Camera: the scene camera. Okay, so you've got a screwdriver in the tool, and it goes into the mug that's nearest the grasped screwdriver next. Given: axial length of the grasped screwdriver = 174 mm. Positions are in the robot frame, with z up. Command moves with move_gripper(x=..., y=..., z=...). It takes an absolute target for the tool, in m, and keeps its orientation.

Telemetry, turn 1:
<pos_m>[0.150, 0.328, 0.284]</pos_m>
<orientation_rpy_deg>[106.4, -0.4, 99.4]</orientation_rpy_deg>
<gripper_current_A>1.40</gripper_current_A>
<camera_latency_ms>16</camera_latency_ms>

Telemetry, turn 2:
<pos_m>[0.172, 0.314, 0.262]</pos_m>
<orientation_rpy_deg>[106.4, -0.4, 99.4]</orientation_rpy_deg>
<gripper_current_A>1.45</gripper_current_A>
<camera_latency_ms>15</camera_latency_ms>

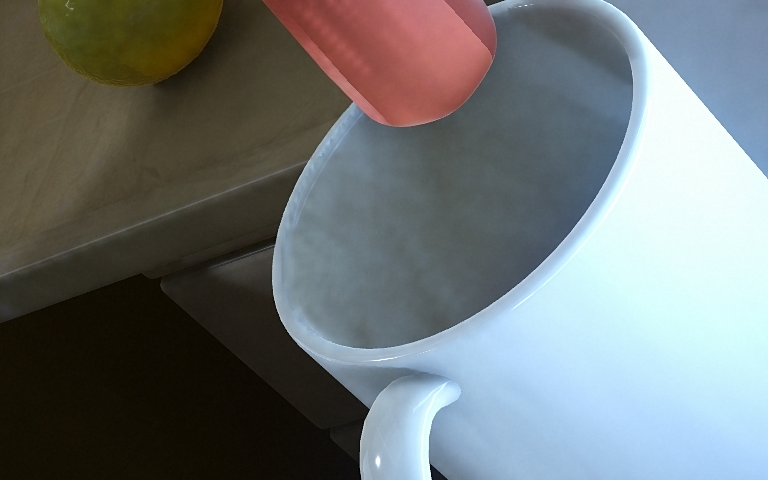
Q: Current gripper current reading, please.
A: 1.45 A

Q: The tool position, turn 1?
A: [0.150, 0.328, 0.284]

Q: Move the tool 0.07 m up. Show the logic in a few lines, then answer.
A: Now at [0.172, 0.314, 0.262]
Move by [0.000, 0.000, 0.070]
x: 0.172 + 0.000 = 0.172
y: 0.314 + 0.000 = 0.314
z: 0.262 + 0.070 = 0.332
Final answer: move_gripper(x=0.172, y=0.314, z=0.332)
